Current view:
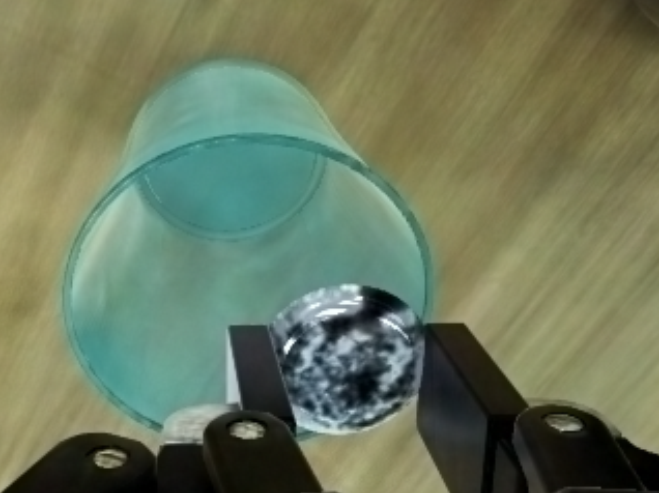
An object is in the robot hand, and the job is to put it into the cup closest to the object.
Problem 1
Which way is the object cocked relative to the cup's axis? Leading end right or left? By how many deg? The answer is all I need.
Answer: left, 1°
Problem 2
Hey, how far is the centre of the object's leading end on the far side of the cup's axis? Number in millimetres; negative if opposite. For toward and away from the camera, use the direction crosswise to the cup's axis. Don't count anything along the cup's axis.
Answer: -4.6
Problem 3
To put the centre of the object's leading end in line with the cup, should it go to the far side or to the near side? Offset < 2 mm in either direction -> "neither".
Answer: far side
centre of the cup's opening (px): (247, 307)
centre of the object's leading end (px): (343, 361)
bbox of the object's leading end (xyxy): [256, 284, 430, 433]
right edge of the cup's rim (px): (426, 275)
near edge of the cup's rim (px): (213, 147)
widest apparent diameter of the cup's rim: 355 px
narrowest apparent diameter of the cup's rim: 297 px
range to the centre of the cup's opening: 20.2 cm
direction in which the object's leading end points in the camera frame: [0.00, -0.42, 0.91]
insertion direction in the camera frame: [0.00, -0.48, 0.88]
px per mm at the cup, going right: 4.7
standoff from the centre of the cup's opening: 30.0 mm
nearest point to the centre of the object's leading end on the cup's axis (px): (258, 396)
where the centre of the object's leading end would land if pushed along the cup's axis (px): (320, 275)
